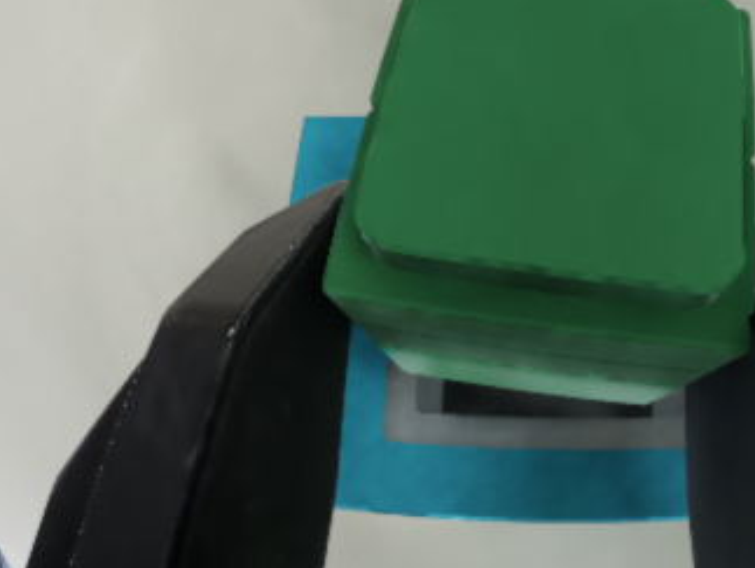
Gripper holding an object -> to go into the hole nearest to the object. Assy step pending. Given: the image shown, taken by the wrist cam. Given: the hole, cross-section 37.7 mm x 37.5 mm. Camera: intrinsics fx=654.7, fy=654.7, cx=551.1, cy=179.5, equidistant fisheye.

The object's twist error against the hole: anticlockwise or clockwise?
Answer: The twist error is clockwise.
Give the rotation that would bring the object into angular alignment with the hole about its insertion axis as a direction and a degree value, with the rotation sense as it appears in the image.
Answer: anticlockwise 6 deg
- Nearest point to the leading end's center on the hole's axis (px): (553, 273)
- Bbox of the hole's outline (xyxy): [414, 166, 684, 416]
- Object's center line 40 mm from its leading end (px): (564, 119)
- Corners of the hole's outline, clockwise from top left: (432, 166), (674, 171), (684, 416), (414, 412)
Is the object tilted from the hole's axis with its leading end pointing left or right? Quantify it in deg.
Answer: Left, 2 degrees
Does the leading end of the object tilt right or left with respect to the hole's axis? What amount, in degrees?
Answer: Left, 2 degrees
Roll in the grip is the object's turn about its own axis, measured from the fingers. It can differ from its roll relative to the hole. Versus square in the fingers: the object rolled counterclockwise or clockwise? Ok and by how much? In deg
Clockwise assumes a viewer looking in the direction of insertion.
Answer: Clockwise, 6 degrees
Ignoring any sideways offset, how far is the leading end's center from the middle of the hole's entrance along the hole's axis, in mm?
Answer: Can't tell exactly when looking along the axis: roughly 7 to 18 mm. A look from the side would help.
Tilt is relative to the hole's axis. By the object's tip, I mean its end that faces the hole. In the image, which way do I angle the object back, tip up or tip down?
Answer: Tip up
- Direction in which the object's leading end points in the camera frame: [-0.06, 0.42, 0.91]
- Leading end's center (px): (541, 272)
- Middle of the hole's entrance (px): (551, 287)
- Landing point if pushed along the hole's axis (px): (541, 287)
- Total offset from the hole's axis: 1.5 mm
